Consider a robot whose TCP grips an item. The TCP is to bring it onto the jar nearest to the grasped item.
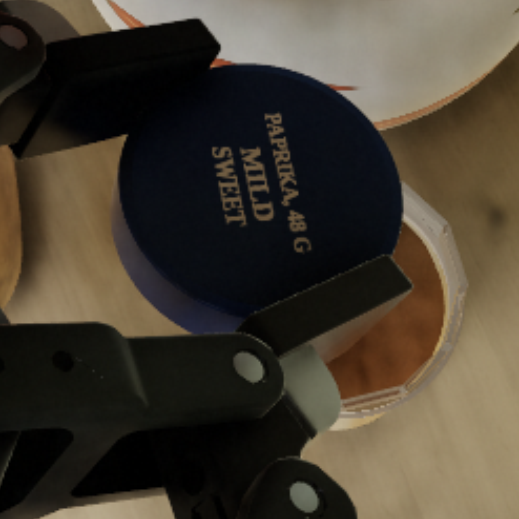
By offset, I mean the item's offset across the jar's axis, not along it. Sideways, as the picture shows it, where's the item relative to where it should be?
Too far left

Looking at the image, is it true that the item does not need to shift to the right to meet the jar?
No

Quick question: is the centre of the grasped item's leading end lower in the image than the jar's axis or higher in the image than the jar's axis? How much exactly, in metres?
higher, 0.0110 m

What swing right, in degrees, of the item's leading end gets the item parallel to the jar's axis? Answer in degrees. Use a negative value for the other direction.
+14

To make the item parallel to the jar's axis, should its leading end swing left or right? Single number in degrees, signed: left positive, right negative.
-14

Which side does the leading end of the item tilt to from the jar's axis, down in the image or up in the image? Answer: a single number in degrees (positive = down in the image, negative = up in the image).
+14
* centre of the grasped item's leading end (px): (248, 217)
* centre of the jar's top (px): (342, 284)
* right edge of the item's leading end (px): (386, 228)
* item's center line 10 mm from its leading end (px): (258, 190)
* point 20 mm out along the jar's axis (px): (343, 262)
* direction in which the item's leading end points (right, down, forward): [-0.11, 0.46, 0.88]

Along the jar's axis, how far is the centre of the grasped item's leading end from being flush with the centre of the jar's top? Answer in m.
Can't tell exactly when looking along the axis: about 0.0000 to 0.0150 m. A look from the side would settle it.
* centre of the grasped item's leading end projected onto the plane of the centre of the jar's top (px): (251, 228)
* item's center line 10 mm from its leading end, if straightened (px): (244, 203)
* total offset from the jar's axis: 0.0197 m
